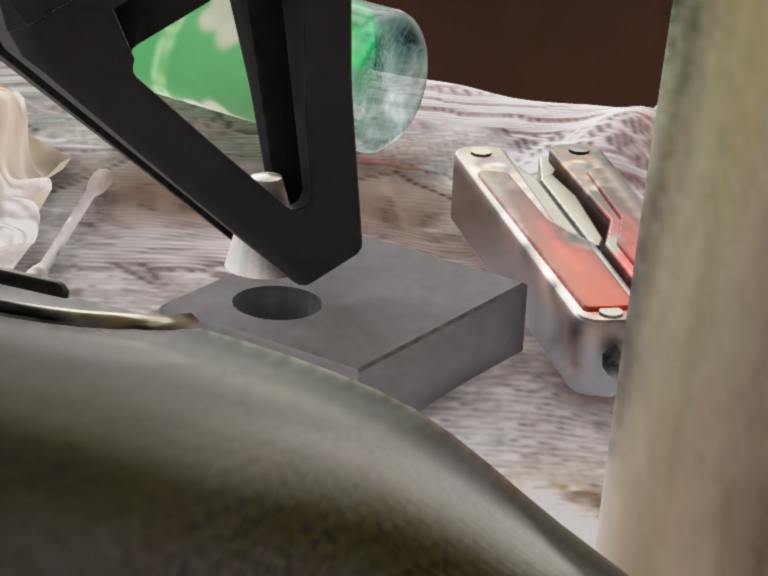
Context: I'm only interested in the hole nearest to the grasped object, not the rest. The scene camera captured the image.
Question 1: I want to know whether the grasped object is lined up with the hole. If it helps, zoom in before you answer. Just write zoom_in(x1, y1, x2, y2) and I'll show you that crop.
zoom_in(100, 140, 350, 390)
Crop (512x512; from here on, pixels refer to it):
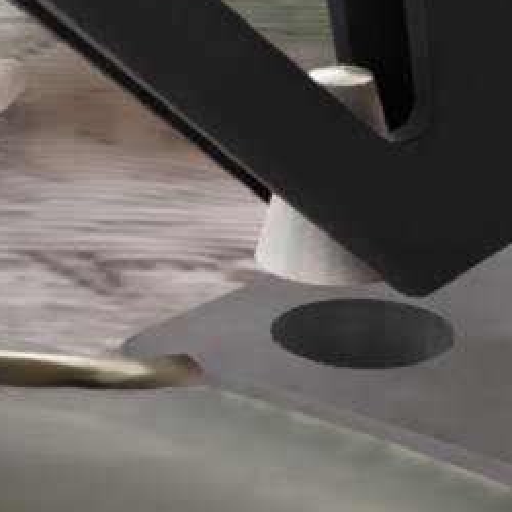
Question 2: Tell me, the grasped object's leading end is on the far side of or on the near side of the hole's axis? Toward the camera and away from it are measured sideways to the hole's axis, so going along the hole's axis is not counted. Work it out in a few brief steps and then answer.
Leading end at [339, 257], hole at [363, 333]
Gap along the axis ≈ 8.4 mm
Pushed straight in, it lands at [336, 339]
Its miss has a component of 7.2 px to the near side
Scale that way ≈ 3.96 px/mm
Offset = 7.2 / 3.96 = 1.8 mm
So: near side
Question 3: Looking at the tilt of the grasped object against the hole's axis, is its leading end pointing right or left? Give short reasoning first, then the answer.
Leading end at [339, 257]
10 mm back along its center line: [339, 159]
If it were straight, that would be at [342, 158]
The difference has a component of 3.4 px left
At about 10.64 px/mm, that's 3.4 / 10.64 = 0.3 mm
Its tail end leans asin(0.3 / 10) = 2° that way, so its leading end points right
So: right
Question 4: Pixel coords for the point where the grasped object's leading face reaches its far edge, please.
[340, 226]
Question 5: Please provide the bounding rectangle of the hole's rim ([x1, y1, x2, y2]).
[269, 298, 456, 368]
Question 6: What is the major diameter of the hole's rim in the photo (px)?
186
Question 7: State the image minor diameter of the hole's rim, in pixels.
70
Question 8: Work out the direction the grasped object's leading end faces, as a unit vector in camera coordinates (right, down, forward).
[-0.02, 0.93, 0.38]
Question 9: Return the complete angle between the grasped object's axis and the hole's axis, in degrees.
2
